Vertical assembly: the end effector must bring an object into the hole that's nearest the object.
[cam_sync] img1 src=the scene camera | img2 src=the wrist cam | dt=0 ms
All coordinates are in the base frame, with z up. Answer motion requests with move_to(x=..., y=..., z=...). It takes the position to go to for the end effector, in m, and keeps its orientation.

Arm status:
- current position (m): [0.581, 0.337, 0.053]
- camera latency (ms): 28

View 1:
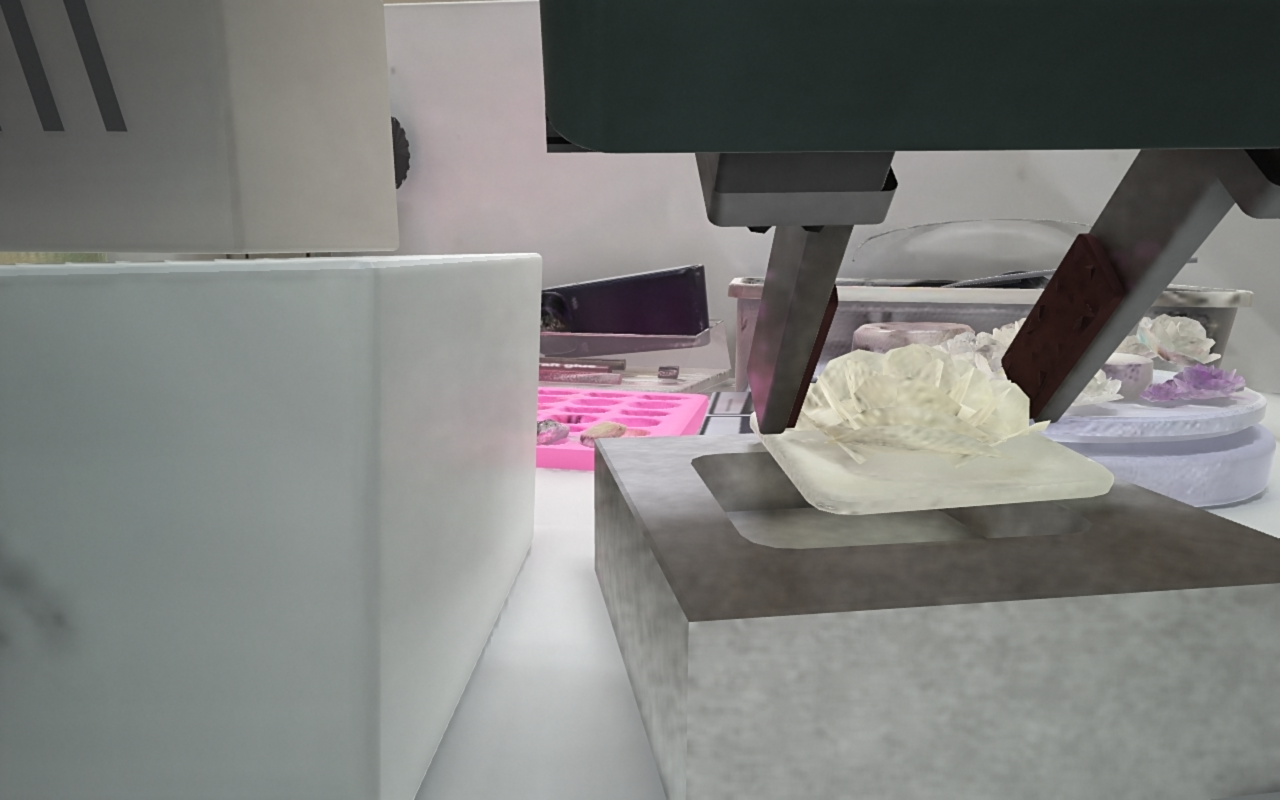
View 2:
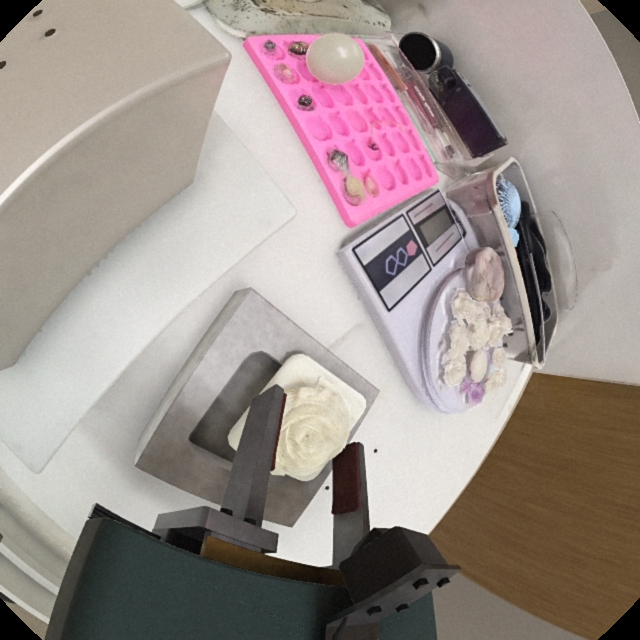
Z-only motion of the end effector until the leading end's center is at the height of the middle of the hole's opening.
move_to(x=0.581, y=0.337, z=0.049)
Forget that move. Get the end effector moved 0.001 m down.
move_to(x=0.581, y=0.337, z=0.052)
